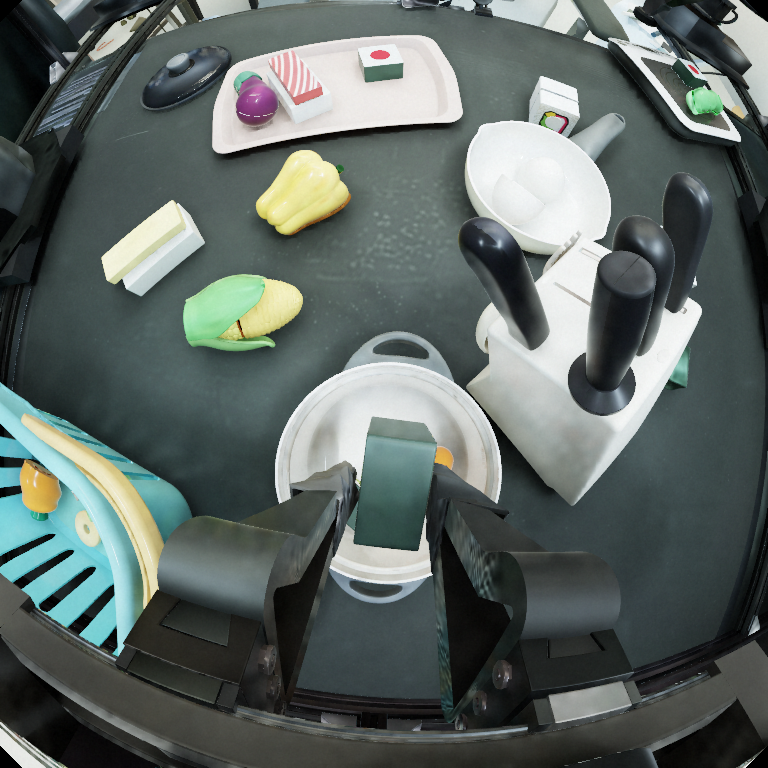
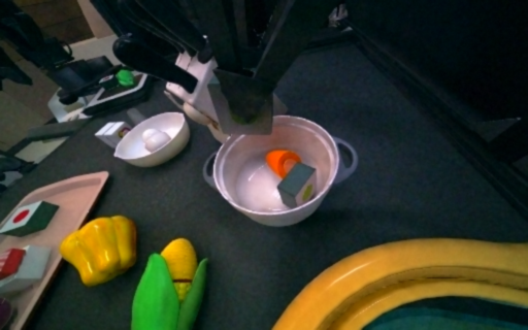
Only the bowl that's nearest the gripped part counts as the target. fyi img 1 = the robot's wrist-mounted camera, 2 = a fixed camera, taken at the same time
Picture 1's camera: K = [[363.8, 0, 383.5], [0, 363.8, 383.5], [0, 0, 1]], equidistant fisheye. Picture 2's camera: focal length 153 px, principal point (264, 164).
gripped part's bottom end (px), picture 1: (391, 463)
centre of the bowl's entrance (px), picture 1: (388, 478)
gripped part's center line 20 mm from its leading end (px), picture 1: (392, 480)
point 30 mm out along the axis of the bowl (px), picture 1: (388, 491)
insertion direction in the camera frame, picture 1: [0.01, 0.08, 1.00]
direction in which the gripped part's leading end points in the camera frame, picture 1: [0.01, -0.06, 1.00]
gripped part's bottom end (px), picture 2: (249, 126)
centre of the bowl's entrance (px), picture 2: (271, 154)
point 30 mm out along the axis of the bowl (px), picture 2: (266, 129)
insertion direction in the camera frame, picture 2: [0.19, 0.60, 0.78]
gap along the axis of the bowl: 35 mm
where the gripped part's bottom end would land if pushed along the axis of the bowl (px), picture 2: (258, 155)
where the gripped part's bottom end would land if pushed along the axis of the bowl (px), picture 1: (391, 453)

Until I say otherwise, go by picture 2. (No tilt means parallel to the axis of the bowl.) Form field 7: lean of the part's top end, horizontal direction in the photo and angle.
Right, 8°

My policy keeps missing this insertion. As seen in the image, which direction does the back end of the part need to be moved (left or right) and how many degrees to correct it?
Left, 8 degrees

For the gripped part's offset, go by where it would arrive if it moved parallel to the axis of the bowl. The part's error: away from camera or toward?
Away from the camera.

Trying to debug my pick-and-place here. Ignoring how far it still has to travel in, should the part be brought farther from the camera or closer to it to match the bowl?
Closer

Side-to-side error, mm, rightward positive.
-12 mm

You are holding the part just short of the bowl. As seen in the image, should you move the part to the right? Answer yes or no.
Yes

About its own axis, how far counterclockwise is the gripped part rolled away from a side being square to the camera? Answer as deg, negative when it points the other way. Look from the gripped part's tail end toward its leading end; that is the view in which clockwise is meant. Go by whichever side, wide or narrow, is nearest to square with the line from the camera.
-14

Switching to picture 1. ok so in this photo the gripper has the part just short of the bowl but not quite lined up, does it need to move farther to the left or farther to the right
farther to the left

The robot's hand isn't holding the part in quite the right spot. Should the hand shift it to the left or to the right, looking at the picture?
It should shift it to the left.
